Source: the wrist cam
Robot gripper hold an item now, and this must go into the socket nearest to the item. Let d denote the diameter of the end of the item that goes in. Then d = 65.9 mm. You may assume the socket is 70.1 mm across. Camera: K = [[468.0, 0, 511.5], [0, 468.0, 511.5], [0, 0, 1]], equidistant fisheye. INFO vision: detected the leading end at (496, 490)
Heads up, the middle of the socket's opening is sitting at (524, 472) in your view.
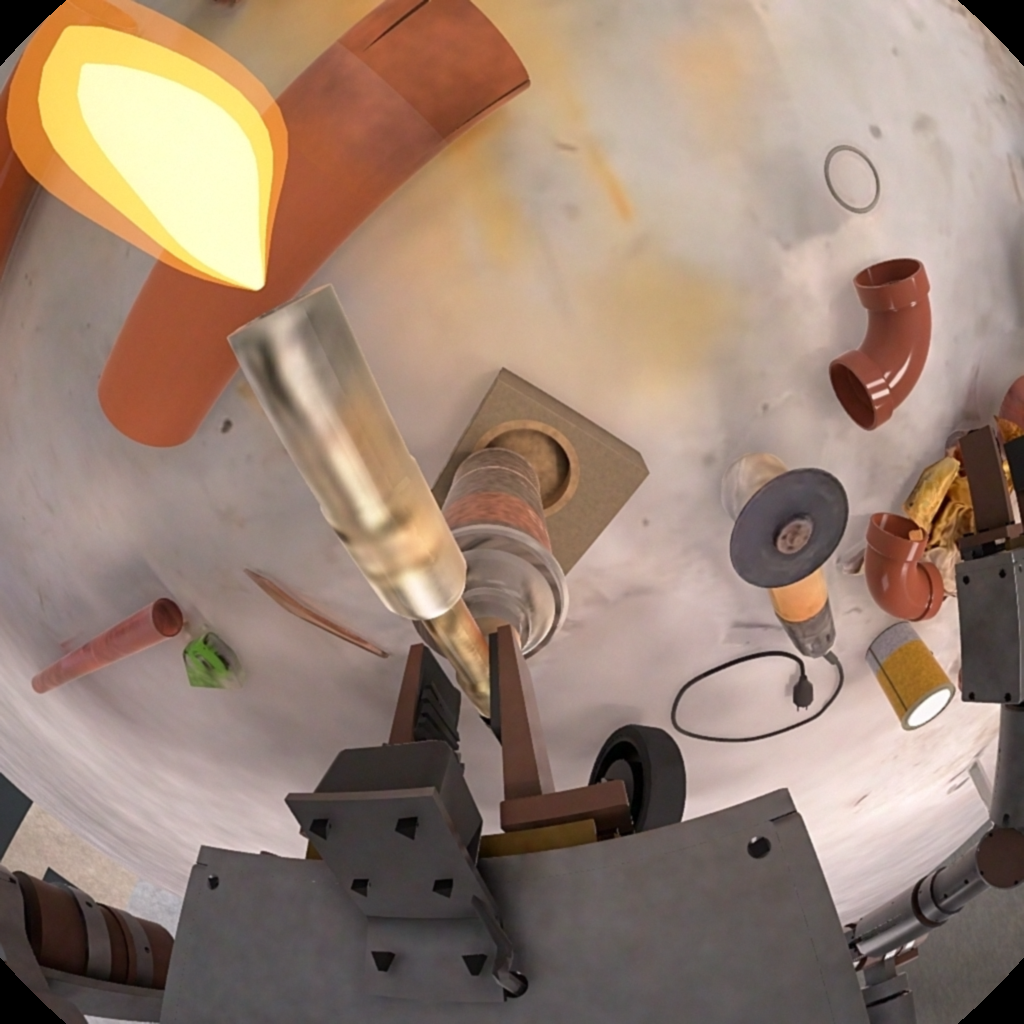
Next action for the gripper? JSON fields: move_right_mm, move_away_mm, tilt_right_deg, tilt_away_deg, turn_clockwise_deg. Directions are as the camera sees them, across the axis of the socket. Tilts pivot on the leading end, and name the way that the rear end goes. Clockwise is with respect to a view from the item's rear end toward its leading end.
{"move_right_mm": 18.8, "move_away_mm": -15.1, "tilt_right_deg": -2, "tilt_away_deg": 10, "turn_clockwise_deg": 0}
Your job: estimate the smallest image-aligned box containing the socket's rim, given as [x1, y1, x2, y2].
[477, 428, 570, 513]
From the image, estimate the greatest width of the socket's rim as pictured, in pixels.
93
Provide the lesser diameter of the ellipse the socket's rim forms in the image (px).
84
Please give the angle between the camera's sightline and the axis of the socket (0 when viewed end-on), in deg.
25
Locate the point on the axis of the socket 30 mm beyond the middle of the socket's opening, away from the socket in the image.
(522, 490)
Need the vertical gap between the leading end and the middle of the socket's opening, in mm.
5.8
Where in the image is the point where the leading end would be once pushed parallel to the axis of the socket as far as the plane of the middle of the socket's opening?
(496, 486)
